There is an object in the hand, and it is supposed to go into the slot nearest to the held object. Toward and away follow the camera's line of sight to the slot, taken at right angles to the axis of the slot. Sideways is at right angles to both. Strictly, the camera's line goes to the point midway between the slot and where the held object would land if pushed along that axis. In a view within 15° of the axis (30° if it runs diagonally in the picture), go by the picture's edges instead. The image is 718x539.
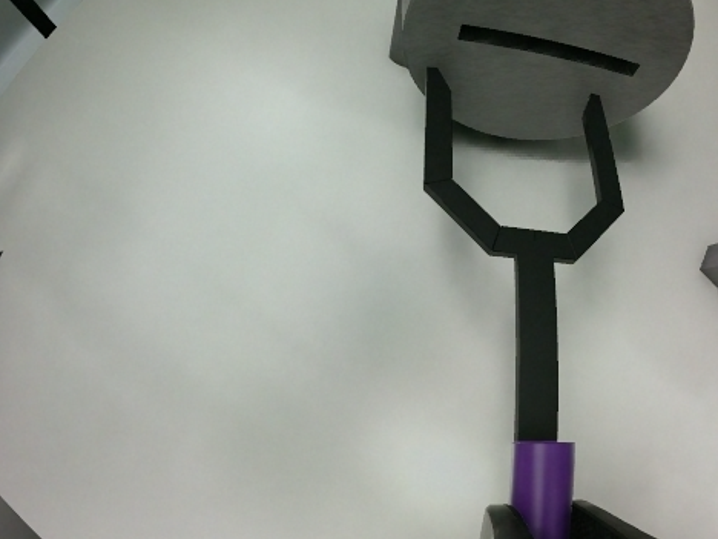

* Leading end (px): [516, 81]
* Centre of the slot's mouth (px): [555, 49]
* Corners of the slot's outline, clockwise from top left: [461, 24], [640, 64], [632, 76], [457, 39]
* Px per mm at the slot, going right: 2.6
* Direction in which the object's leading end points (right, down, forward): [0.07, -0.96, 0.27]
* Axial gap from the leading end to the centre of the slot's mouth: 3.6 mm
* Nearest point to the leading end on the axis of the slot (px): [557, 55]
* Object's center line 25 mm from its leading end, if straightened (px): [527, 129]
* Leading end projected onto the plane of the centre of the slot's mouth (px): [515, 75]
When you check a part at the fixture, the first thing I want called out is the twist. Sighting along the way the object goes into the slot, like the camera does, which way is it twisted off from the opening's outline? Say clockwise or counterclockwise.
counterclockwise
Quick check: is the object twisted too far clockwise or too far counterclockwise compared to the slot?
counterclockwise
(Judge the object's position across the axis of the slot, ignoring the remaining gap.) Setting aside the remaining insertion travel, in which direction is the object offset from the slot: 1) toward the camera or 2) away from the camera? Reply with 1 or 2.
2
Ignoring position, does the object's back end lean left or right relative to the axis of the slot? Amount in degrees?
3° left
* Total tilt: 3°
